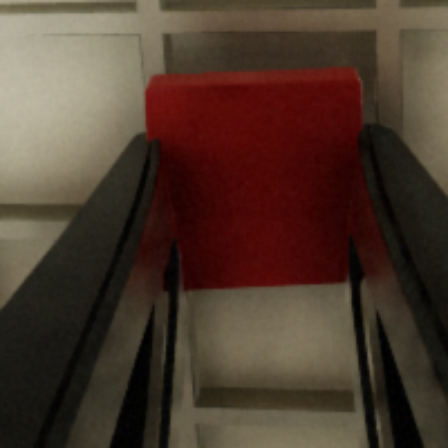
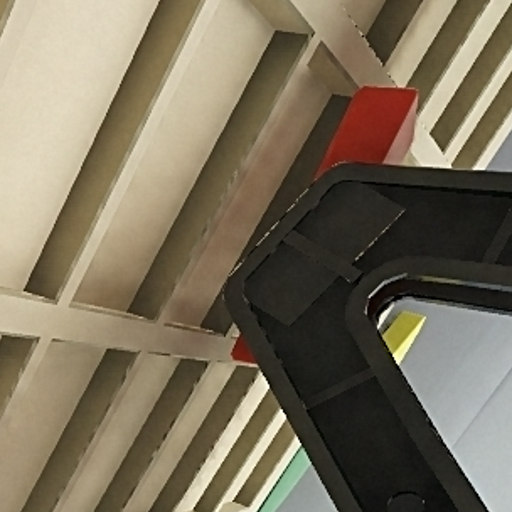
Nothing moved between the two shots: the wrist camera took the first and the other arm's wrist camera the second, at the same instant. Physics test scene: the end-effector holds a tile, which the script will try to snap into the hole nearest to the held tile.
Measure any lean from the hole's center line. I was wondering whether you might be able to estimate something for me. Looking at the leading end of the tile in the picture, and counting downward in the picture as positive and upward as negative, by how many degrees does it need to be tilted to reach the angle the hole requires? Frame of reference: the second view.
-5°
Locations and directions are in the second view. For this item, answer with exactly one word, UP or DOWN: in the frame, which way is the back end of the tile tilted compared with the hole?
UP
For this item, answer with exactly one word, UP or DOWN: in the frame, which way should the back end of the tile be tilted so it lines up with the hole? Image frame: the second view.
DOWN
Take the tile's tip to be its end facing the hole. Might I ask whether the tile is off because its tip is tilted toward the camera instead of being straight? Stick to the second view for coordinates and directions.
Yes
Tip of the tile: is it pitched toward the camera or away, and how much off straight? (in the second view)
Toward, 7°
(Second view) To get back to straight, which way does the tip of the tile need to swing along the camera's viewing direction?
Away from the camera
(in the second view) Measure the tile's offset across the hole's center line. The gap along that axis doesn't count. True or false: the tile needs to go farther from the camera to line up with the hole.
True
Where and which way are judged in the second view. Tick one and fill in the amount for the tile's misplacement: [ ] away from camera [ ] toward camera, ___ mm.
Toward camera, 1.9 mm
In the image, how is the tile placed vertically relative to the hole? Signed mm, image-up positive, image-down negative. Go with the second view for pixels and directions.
-2.3 mm
